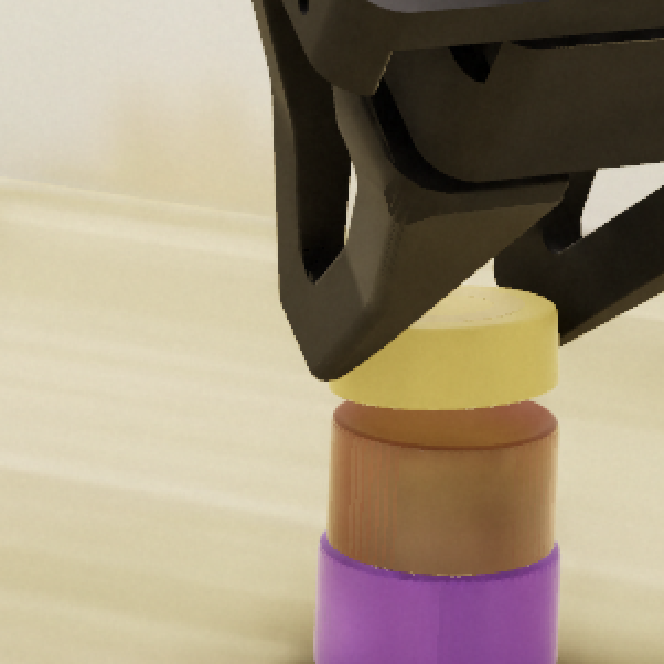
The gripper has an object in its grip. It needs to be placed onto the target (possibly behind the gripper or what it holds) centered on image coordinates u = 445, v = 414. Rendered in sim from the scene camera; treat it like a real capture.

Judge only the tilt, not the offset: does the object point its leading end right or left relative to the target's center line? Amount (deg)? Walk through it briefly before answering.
Leading end at (443, 384)
10 mm back along its center line: (442, 307)
If it were straight, that would be at (446, 308)
The difference has a component of 4.7 px left
At about 7.9 px/mm, that's 4.7 / 7.9 = 0.6 mm
Its back end leans asin(0.6 / 10) = 3° that way, so its leading end points right
=> Right, 3 degrees
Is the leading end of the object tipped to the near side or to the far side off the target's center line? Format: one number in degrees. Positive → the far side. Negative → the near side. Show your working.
Leading end at (443, 384)
10 mm back along its center line: (442, 307)
If it were straight, that would be at (446, 308)
The difference has a component of 1.2 px to the far side
At about 2.05 px/mm, that's 1.2 / 2.05 = 0.6 mm
Its back end leans asin(0.6 / 10) = 3° that way, so its leading end points to the near side
=> -3
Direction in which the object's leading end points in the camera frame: [0.02, 0.98, 0.22]
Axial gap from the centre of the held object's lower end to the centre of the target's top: 4.3 mm
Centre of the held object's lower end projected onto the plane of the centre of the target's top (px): (442, 416)
